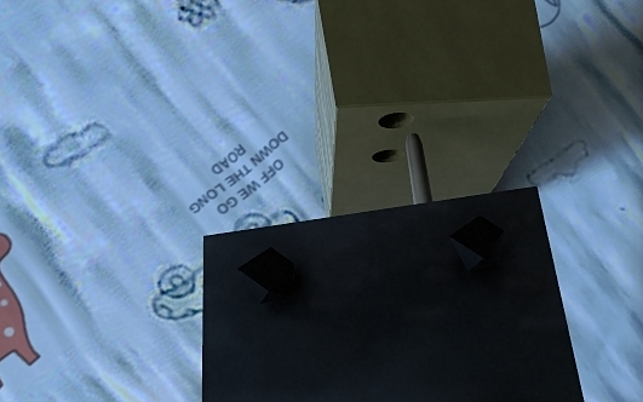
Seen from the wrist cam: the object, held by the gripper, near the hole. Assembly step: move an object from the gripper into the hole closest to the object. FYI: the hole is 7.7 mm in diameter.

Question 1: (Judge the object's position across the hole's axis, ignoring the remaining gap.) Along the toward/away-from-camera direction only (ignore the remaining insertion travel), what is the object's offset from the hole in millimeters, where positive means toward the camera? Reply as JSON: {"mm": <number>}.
{"mm": -1.7}
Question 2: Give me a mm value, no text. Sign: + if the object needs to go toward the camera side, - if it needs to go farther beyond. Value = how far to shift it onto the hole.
1.7
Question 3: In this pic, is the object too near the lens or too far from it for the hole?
Too far
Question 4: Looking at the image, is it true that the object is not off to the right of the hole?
No
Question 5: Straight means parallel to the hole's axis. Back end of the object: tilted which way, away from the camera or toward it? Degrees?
Toward the camera, 7.4°
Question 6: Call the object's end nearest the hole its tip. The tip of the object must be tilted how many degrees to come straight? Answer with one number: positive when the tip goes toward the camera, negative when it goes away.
+7.4°
